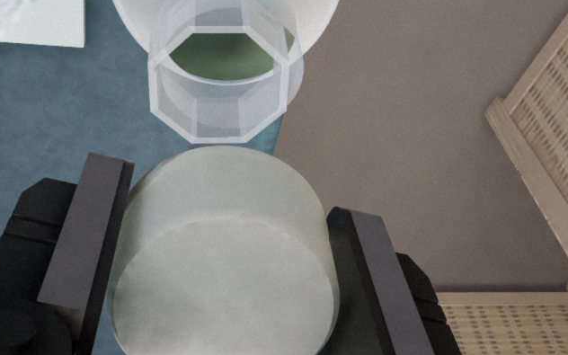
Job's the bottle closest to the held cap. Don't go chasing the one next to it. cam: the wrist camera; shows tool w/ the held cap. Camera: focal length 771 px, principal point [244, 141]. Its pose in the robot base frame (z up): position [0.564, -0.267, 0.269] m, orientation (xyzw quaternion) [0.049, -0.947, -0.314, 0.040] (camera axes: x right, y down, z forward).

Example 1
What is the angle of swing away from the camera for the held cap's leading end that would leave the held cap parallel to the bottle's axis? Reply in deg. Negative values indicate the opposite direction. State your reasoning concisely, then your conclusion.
If it were straight, the held cap would be seen about 44° from end-on
It's seen about 33° from end-on
Its tail end leans 44 - 33 = 11° nearer to the camera, so its leading end points further from the camera
Answer: -11
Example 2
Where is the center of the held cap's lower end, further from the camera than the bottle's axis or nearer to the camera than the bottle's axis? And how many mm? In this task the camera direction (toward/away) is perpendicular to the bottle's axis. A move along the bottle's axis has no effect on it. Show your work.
Leading end at [222, 240], bottle at [219, 87]
Gap along the axis ≈ 30.4 mm
Pushed straight on, it lands at [218, 122]
Its miss has a component of 34.8 px further from the camera
Scale that way ≈ 4.64 px/mm
Offset = 34.8 / 4.64 = 7.5 mm
Answer: 7.5 mm further
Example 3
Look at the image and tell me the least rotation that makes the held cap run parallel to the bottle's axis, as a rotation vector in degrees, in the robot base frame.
[-11, -2, 0]
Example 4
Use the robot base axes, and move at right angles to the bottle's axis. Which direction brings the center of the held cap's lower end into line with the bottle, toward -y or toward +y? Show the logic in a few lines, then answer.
Move to the right ≈ 0.4 mm, along [-0.99, -0.13, 0.00]
Move further from the camera ≈ -7.5 mm, along [-0.13, 0.99, 0.00]
y: 0.4 × -0.13 + -7.5 × 0.99 = -7.5 mm
Answer: -y
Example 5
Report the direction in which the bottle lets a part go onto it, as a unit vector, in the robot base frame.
[0.00, 0.00, -1.00]
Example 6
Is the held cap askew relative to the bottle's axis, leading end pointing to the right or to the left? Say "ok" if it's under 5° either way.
ok
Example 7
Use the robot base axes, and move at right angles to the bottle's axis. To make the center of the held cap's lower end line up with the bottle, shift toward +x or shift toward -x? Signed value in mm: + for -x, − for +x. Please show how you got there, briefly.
Move to the right ≈ 0.4 mm, along [-0.99, -0.13, 0.00]
Move further from the camera ≈ -7.5 mm, along [-0.13, 0.99, 0.00]
x: 0.4 × -0.99 + -7.5 × -0.13 = 0.6 mm
Answer: -0.6
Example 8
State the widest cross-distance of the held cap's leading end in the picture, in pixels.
211
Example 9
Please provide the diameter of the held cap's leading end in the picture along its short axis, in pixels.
178
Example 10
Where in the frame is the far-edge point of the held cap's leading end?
[224, 324]
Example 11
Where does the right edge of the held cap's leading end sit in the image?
[327, 236]
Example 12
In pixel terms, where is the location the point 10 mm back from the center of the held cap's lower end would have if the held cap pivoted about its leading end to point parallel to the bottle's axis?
[223, 290]
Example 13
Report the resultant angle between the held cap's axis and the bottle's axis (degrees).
11
